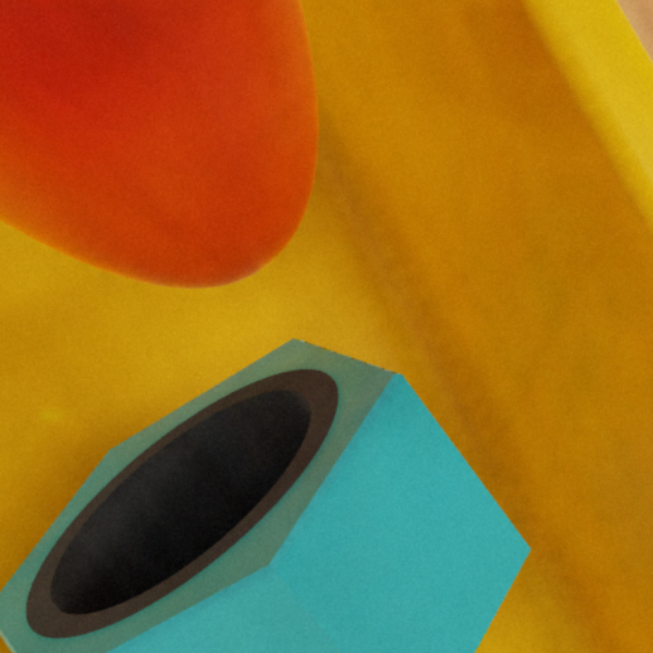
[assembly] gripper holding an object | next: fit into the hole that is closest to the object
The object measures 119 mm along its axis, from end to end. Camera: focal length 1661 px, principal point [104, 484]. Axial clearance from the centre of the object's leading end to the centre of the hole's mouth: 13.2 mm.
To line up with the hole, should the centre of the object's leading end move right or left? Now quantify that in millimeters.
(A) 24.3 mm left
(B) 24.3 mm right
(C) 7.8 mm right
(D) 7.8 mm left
A
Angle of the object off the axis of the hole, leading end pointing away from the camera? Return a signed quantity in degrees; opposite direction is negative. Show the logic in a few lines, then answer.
If it were straight, the object would be seen about 73° from end-on
It's seen about 70° from end-on
Its back end leans 73 - 70 = 3° towards the camera, so its leading end points away from the camera
Final answer: 3
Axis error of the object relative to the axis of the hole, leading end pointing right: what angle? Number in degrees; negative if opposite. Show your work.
Leading end at [262, 261]
30 mm back along its center line: [109, 48]
If it were straight, that would be at [103, 50]
The difference has a component of 4.2 px right
At about 9.37 px/mm, that's 4.2 / 9.37 = 0.4 mm
Its back end leans asin(0.4 / 30) = 1° that way, so its leading end points left
Final answer: -1
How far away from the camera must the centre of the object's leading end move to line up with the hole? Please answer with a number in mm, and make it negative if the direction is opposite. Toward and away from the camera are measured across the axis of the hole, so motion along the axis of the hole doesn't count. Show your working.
Leading end at [262, 261], hole at [177, 499]
Gap along the axis ≈ 13.2 mm
Pushed straight in, it lands at [327, 347]
Its miss has a component of 26.2 px away from the camera
Scale that way ≈ 3.13 px/mm
Offset = 26.2 / 3.13 = 8.4 mm
Final answer: -8.4
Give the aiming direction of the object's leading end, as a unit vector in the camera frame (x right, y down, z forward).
[0.59, 0.71, 0.39]
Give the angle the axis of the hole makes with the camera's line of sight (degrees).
68 deg
